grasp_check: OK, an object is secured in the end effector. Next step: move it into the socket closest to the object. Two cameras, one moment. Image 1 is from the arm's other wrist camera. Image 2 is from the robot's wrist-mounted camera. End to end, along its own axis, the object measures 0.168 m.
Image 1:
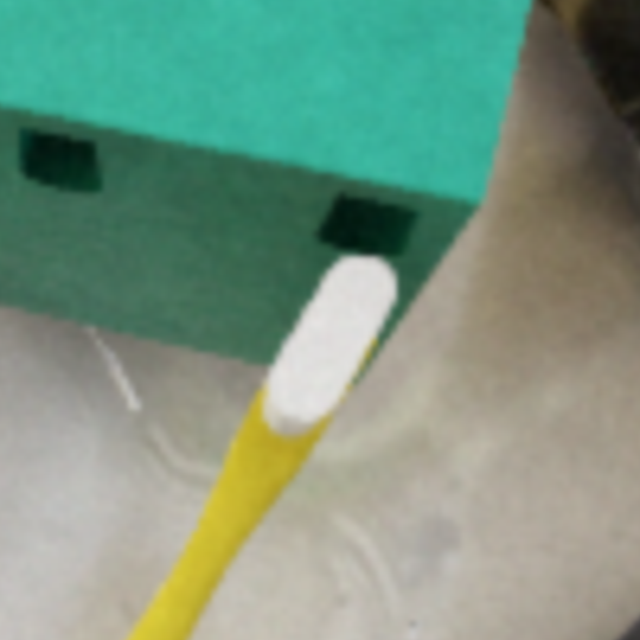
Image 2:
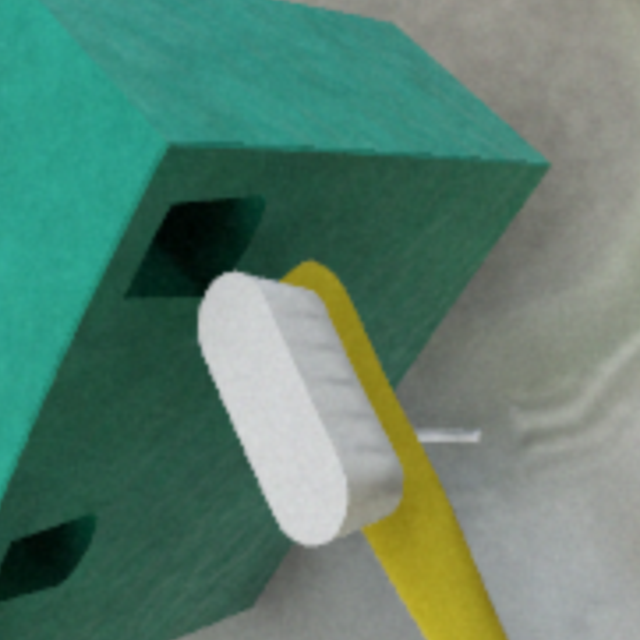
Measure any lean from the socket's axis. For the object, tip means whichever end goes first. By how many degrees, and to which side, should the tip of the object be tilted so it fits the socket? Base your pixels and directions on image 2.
16° to the left

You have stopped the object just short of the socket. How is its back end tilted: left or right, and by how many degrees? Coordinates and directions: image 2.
Left, 16°

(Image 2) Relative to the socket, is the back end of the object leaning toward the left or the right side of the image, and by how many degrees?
Toward the left side, 16 degrees

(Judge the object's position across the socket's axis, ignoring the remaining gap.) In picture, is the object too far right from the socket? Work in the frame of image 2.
Yes

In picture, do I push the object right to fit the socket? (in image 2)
No

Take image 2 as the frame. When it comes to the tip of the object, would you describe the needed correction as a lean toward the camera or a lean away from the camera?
Away

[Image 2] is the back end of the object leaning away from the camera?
yes

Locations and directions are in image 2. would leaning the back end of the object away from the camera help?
no
